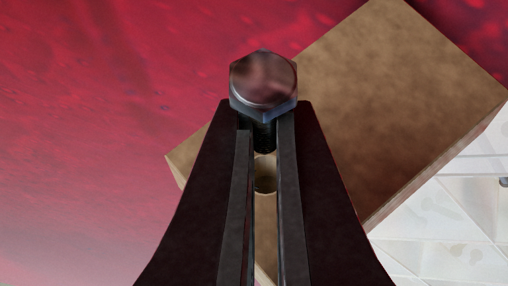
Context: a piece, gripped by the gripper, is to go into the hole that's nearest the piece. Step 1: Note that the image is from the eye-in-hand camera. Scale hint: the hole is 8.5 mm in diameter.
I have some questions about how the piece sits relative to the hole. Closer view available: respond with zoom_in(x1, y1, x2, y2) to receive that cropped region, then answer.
zoom_in(190, 80, 380, 270)
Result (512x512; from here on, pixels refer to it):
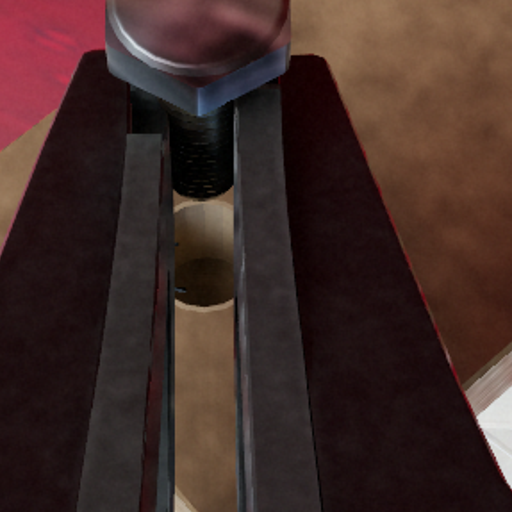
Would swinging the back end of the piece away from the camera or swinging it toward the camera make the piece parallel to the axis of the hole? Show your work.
Leading end at (201, 171)
10 mm back along its center line: (199, 92)
If it were straight, that would be at (197, 104)
The difference has a component of 11.9 px away from the camera
At about 15.5 px/mm, that's 11.9 / 15.5 = 0.8 mm
Its back end leans asin(0.8 / 10) = 5° that way, so its leading end points toward the camera
Answer: Toward
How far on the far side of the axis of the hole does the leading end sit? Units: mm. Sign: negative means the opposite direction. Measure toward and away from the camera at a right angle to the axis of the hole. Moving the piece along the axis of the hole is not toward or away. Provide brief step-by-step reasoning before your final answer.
Leading end at (201, 171), hole at (204, 254)
Gap along the axis ≈ 22.1 mm
Pushed straight in, it lands at (206, 285)
Its miss has a component of 31.2 px toward the camera
Scale that way ≈ 12.31 px/mm
Offset = 31.2 / 12.31 = 2.5 mm
Answer: -2.5
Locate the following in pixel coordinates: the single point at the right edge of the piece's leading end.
(242, 170)
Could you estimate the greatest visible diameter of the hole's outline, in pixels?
111 px
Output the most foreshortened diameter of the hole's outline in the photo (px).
102 px
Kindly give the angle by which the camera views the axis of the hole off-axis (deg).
20 degrees
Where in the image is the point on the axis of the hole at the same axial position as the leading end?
(198, 135)
